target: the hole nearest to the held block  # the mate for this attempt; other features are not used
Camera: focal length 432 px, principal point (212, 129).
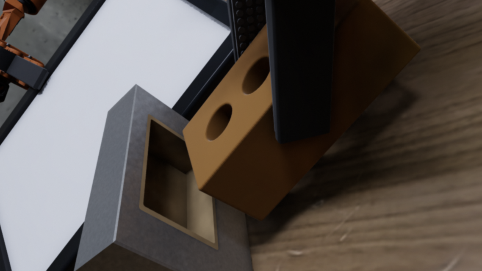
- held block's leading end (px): (218, 174)
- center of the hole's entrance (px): (181, 177)
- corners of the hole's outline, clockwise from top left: (150, 118), (209, 157), (215, 243), (143, 205)
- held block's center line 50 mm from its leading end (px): (284, 96)
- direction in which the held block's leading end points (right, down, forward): [-0.60, 0.75, 0.29]
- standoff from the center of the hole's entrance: 11 mm
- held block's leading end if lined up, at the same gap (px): (197, 165)
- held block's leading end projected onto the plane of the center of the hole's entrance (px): (202, 185)
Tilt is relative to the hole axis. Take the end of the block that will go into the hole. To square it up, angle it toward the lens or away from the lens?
Away from the lens
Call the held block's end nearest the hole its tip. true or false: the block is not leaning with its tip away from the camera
true
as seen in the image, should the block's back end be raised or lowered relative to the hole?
it should be lowered.
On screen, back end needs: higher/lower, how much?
Lower, 12°
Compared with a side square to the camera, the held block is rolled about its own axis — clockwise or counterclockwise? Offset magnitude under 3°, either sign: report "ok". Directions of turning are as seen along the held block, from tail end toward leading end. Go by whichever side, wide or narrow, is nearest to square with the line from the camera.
counterclockwise
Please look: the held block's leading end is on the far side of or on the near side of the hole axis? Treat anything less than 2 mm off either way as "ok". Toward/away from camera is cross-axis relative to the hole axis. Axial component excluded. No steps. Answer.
far side
